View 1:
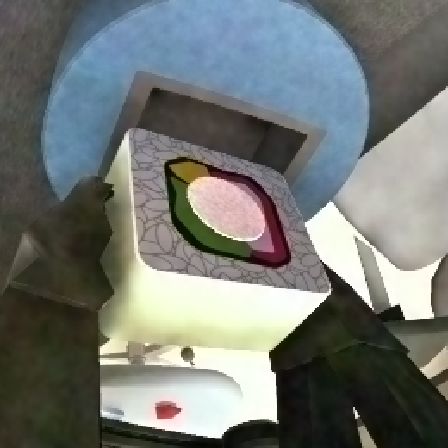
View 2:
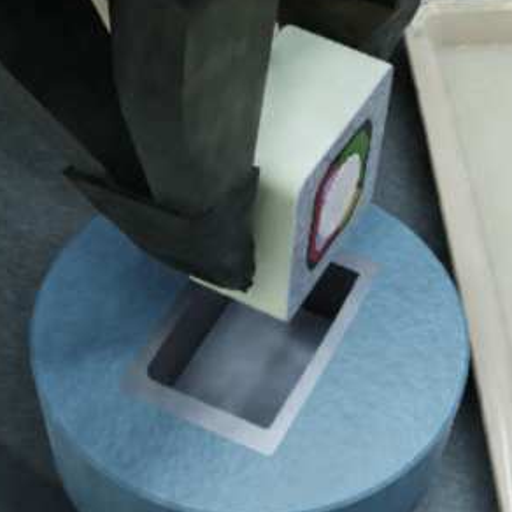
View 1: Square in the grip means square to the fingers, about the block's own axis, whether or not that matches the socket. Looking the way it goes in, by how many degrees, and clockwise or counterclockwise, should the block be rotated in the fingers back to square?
It should be rotated 5° clockwise back to square.
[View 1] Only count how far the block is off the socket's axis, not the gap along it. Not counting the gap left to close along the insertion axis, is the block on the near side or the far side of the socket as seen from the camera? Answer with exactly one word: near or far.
near
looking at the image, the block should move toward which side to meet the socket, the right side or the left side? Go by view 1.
the right side
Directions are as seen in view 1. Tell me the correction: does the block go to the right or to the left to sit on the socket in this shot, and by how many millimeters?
To the right, 7.5 millimeters
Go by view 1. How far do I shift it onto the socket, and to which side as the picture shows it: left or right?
7.5 mm to the right
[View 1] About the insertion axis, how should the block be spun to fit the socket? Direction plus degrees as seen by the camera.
CCW 2°
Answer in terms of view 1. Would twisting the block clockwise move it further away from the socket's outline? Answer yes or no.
Yes
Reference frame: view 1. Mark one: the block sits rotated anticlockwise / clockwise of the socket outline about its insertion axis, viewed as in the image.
clockwise
